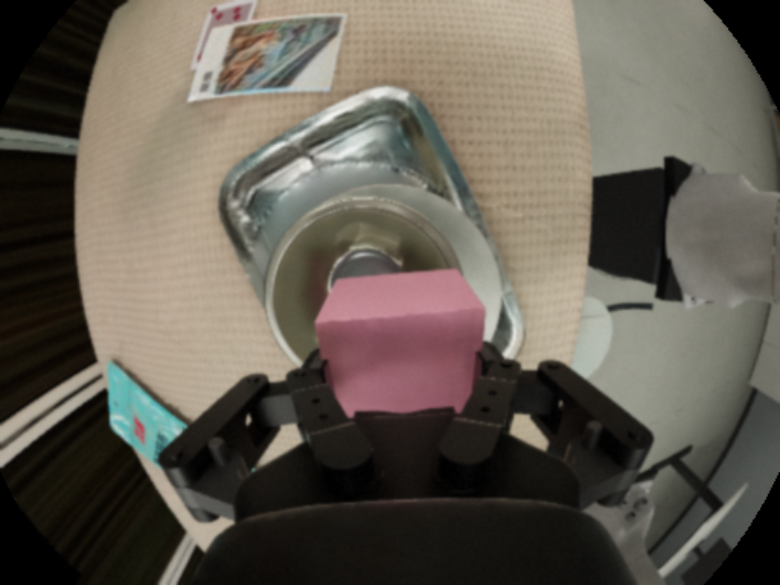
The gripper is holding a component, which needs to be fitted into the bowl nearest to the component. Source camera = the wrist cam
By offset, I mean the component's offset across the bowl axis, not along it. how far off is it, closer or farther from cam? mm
farther, 10.1 mm
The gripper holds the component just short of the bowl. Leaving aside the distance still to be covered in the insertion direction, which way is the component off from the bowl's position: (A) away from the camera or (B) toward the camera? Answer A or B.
A
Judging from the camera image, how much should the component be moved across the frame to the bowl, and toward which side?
25.3 mm toward the left
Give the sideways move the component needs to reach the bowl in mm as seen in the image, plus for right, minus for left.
-25.3 mm
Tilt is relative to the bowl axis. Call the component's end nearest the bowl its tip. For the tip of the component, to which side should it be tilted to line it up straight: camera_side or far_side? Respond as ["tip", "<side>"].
["tip", "far_side"]
